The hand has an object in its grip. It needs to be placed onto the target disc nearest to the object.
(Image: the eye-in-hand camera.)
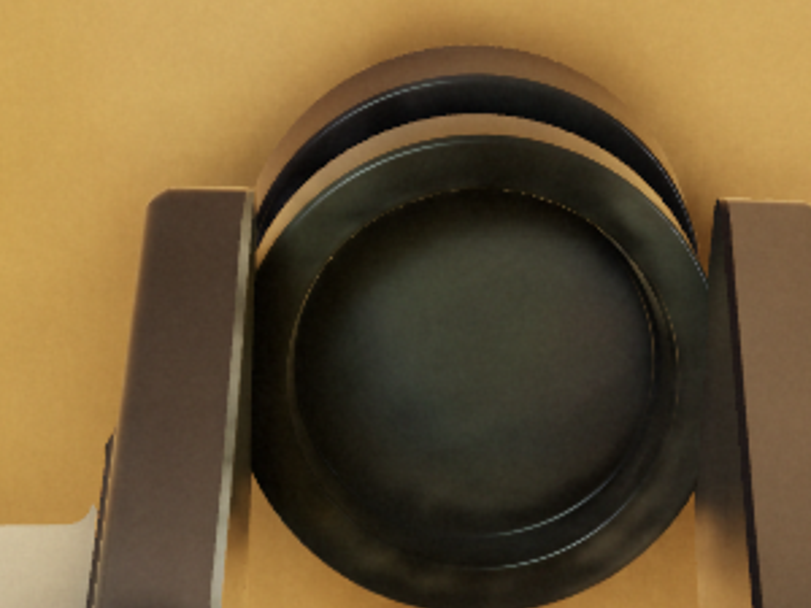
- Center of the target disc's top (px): (472, 296)
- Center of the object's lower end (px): (473, 346)
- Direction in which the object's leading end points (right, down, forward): [-0.02, -0.13, 0.99]
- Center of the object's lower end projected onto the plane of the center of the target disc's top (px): (467, 307)
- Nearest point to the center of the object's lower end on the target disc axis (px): (478, 335)
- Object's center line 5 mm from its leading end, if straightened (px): (478, 378)
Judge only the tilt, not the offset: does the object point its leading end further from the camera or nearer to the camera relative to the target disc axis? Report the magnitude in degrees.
8 deg further
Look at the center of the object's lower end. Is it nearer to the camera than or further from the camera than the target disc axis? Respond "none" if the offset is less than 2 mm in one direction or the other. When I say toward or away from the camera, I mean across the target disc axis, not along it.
none
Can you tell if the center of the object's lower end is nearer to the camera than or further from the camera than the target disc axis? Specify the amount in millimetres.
0.8 mm further
